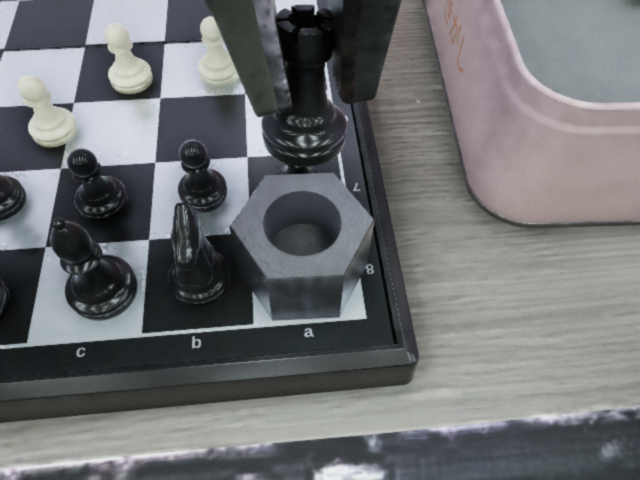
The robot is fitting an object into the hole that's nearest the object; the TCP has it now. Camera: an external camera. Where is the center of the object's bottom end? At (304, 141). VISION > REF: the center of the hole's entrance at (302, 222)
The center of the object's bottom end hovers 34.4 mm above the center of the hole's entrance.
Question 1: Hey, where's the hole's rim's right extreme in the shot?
(341, 221)
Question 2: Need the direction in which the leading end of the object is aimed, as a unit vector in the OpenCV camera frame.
[-0.04, 0.66, 0.75]
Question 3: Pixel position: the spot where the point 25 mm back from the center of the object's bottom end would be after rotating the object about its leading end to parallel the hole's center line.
(302, 43)
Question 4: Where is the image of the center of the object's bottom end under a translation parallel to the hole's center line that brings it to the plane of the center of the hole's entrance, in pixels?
(304, 230)
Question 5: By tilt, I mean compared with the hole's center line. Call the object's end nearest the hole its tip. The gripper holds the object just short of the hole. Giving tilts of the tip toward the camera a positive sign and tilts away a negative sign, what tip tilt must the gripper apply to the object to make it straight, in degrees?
-9°
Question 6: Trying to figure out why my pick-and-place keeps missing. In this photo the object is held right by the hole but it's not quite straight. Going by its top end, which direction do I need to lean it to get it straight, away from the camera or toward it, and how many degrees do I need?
Toward the camera, 9°
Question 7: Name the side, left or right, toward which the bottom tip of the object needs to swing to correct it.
right
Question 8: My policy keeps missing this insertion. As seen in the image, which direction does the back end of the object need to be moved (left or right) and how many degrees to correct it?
Left, 2 degrees
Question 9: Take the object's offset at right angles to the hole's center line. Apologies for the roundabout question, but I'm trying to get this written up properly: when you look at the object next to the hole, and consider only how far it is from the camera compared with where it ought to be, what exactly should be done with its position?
Move it farther from the camera
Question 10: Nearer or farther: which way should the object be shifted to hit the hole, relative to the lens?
Farther
